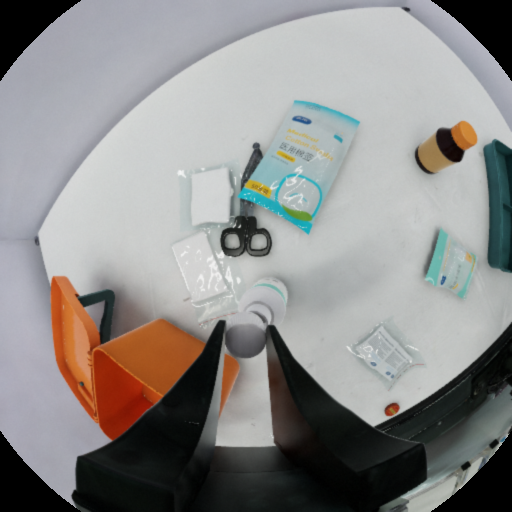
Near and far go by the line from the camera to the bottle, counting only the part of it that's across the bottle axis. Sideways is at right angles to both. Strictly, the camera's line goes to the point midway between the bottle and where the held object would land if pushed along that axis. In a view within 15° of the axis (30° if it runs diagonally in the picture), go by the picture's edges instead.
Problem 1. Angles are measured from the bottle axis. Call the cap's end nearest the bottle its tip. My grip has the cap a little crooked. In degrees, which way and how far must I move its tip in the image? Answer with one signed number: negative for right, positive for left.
-13°
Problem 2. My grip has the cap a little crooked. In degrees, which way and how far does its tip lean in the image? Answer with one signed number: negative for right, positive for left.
13°
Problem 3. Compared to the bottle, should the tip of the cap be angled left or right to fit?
Right.
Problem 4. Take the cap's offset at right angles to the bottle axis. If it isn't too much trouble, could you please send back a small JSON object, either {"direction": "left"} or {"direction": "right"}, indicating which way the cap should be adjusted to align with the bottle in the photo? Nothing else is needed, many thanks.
{"direction": "right"}
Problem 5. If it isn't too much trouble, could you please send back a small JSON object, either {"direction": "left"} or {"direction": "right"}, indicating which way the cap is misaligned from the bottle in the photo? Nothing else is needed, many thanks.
{"direction": "left"}
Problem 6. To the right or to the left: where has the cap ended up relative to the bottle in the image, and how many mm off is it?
To the left, 4.1 mm
